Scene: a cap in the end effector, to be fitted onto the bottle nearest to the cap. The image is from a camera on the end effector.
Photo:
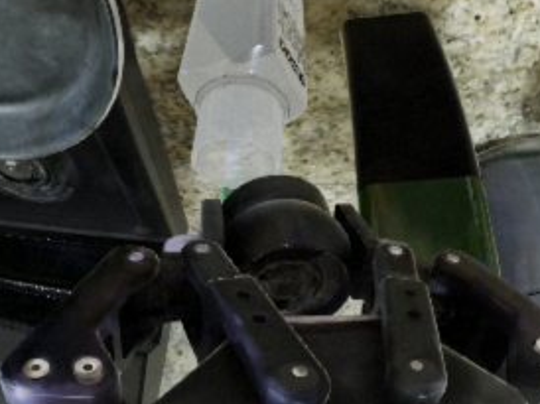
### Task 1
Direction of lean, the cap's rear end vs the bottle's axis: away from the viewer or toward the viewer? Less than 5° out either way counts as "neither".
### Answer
Toward
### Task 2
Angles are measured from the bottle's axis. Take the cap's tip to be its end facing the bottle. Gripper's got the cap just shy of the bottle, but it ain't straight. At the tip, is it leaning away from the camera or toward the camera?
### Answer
Away
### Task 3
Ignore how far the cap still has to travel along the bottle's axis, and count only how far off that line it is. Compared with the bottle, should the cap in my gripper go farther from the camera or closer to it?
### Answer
It should go farther from the camera.
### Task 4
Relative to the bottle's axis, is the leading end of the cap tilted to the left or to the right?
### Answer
Left
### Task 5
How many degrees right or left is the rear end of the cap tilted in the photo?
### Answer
9° right.
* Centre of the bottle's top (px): (235, 165)
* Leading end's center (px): (272, 222)
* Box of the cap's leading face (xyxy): [215, 174, 328, 262]
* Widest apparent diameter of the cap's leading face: 114 px
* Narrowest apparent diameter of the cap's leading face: 87 px
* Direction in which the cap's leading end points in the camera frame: [0.01, -0.54, 0.84]
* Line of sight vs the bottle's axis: 55°
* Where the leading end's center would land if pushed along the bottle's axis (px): (276, 164)
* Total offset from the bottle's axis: 18.6 mm
